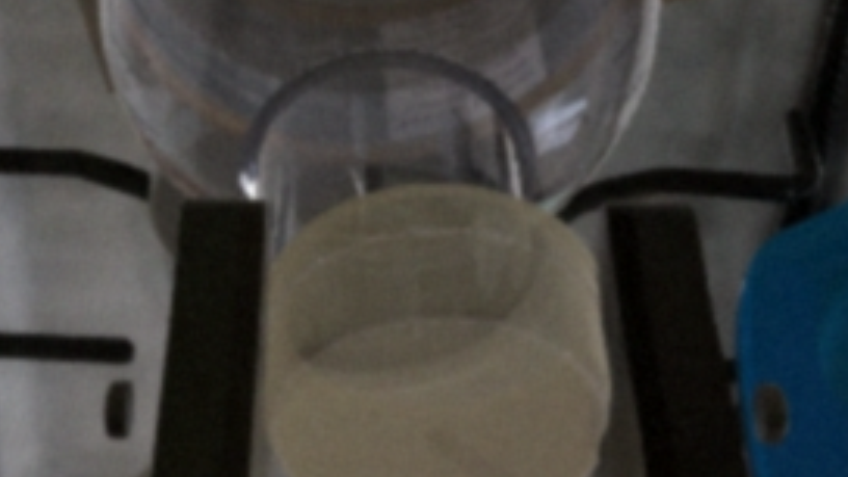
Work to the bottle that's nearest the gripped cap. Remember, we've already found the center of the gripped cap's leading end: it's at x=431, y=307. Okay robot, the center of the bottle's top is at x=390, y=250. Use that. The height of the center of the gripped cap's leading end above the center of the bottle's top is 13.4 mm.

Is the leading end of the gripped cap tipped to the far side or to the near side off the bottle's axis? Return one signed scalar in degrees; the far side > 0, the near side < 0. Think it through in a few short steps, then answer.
If it were straight, the gripped cap would be seen about 41° from end-on
It's seen about 46° from end-on
Its back end leans 46 - 41 = 5° to the far side, so its leading end points to the near side
Answer: -5
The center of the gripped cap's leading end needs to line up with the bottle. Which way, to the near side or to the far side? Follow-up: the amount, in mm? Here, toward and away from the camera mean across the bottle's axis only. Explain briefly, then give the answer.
Leading end at x=431, y=307, bottle at x=390, y=250
Gap along the axis ≈ 13.4 mm
Pushed straight on, it lands at x=423, y=208
Its miss has a component of 40.2 px to the near side
Scale that way ≈ 8.82 px/mm
Offset = 40.2 / 8.82 = 4.6 mm
Answer: 4.6 mm to the far side
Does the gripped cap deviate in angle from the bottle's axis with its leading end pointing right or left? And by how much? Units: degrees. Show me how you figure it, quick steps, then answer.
Leading end at x=431, y=307
10 mm back along its center line: x=437, y=401
If it were straight, that would be at x=438, y=393
The difference has a component of 2.3 px left
At about 13.04 px/mm, that's 2.3 / 13.04 = 0.2 mm
Its back end leans asin(0.2 / 10) = 1° that way, so its leading end points right
Answer: 1 deg right
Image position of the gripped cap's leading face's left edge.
x=263, y=316
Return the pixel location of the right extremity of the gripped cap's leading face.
x=603, y=299
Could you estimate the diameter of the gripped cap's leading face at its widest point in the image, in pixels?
339
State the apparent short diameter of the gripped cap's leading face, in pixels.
233
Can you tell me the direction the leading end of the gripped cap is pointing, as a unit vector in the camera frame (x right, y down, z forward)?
[0.03, -0.66, 0.75]
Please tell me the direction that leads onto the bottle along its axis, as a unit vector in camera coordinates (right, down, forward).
[0.03, -0.58, 0.81]
